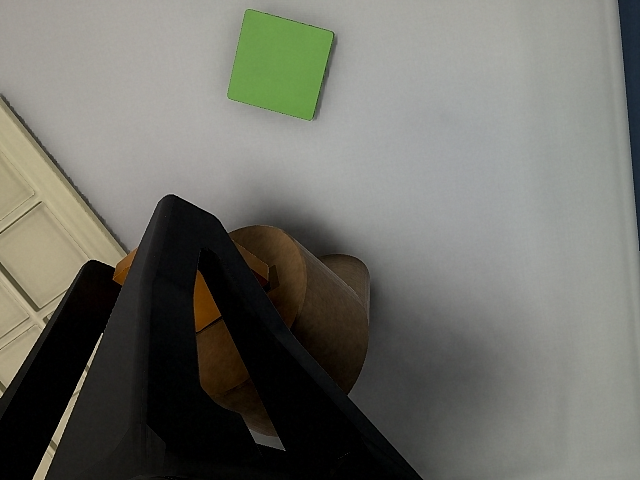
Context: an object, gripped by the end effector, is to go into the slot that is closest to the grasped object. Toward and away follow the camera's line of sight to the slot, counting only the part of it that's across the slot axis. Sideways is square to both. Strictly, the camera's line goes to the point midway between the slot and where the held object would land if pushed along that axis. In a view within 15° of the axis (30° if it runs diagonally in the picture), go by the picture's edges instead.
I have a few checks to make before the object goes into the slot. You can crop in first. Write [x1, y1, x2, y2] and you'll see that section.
[180, 230, 390, 440]
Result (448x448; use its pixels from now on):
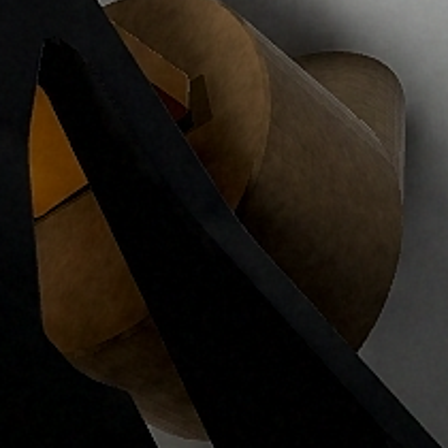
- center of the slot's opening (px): (98, 162)
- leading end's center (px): (112, 151)
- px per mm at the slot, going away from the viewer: 5.6
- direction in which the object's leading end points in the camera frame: [0.67, 0.53, 0.51]
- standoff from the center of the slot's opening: 3 mm
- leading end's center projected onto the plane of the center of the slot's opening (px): (128, 162)
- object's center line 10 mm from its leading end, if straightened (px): (54, 111)
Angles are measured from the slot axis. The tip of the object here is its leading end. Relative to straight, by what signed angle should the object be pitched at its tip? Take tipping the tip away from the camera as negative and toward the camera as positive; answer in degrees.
-12°
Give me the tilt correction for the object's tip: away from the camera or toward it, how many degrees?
Away from the camera, 12°
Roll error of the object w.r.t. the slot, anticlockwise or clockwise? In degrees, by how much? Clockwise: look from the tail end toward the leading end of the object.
4 degrees clockwise
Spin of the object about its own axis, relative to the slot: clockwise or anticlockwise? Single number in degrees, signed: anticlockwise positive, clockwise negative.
-4
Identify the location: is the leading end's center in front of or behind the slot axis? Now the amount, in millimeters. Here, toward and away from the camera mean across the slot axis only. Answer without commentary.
4 mm in front
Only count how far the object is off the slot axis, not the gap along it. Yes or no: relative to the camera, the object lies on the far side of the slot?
No
